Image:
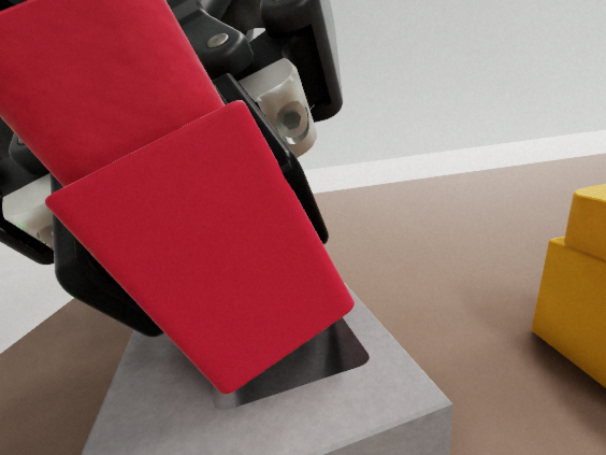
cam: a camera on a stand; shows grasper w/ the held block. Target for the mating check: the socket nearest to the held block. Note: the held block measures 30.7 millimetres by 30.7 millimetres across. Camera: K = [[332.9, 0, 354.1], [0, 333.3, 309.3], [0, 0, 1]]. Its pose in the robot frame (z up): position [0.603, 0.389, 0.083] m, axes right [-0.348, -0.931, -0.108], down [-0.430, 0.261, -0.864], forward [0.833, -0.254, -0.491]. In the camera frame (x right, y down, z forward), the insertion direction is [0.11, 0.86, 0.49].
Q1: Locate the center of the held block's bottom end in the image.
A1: [276, 322]

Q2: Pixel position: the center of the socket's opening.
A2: [284, 344]

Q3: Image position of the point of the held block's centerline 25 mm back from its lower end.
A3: [206, 223]

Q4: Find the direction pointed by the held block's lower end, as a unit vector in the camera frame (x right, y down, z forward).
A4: [0.41, 0.76, 0.50]

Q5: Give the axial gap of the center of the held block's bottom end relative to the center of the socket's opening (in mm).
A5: 7.3 mm

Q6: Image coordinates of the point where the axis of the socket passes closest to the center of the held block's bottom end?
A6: [277, 318]

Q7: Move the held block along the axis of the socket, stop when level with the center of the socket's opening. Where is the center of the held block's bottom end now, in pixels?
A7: [283, 348]

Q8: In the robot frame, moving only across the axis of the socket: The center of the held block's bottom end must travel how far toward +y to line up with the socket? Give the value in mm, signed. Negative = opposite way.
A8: -0.5

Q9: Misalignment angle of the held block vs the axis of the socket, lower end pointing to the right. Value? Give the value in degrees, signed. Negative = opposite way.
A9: 18

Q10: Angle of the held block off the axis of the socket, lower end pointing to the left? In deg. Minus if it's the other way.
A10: -18

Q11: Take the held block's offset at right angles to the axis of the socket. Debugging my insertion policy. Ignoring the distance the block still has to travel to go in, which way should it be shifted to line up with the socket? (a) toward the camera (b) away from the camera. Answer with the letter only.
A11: b

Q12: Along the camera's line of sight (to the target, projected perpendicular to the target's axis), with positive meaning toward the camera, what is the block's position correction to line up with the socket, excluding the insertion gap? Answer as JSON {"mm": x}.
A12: {"mm": -1.5}

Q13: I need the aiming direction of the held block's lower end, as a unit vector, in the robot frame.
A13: [-0.05, -0.31, -0.95]

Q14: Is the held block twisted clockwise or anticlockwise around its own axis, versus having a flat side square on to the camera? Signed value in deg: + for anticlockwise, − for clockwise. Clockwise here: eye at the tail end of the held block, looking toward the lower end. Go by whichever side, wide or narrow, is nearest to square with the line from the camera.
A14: -2

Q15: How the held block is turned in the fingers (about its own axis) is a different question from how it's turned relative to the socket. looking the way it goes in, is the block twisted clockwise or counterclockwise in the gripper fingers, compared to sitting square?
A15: counterclockwise

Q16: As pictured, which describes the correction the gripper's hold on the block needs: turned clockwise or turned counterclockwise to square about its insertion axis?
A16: It needs to be turned clockwise.

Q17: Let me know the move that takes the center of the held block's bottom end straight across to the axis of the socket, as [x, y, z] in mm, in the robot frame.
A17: [1.5, -0.5, 0.0]

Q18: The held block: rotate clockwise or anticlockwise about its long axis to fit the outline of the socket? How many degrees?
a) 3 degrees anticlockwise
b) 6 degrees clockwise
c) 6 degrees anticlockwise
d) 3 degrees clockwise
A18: b

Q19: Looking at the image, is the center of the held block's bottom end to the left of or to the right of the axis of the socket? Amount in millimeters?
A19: Left, 0.4 mm
